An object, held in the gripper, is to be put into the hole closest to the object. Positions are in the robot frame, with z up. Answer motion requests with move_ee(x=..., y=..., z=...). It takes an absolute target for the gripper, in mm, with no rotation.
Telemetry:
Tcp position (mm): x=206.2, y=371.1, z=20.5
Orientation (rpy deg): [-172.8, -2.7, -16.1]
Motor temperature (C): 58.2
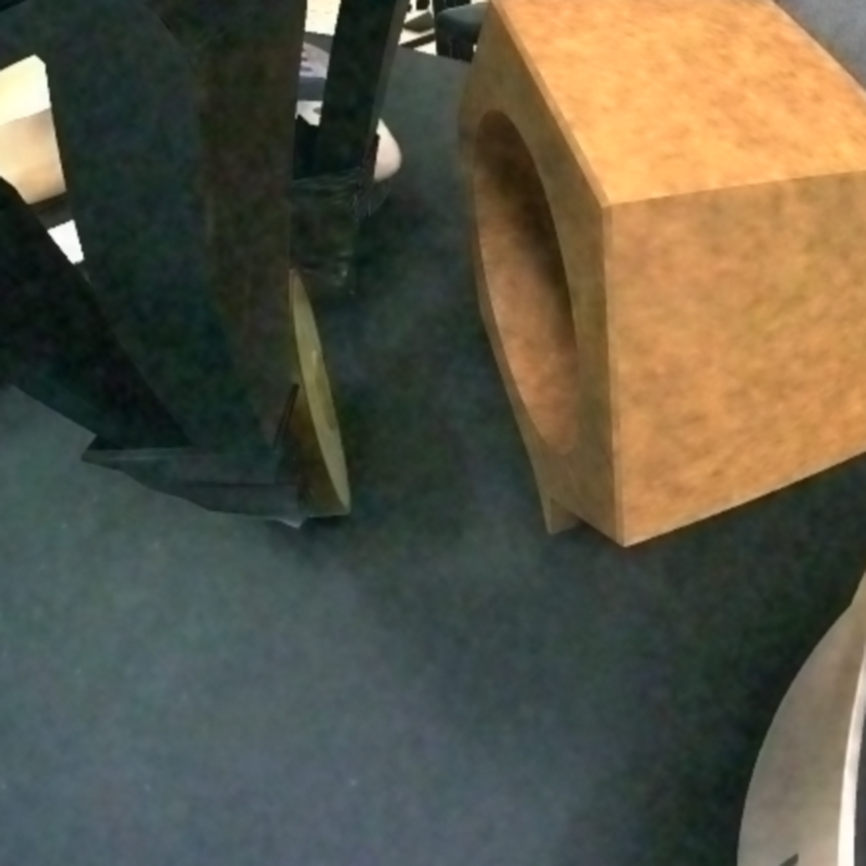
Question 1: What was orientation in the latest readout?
[-172.8, -2.7, -16.1]

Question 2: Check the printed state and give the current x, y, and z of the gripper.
x=206.2, y=371.1, z=20.5
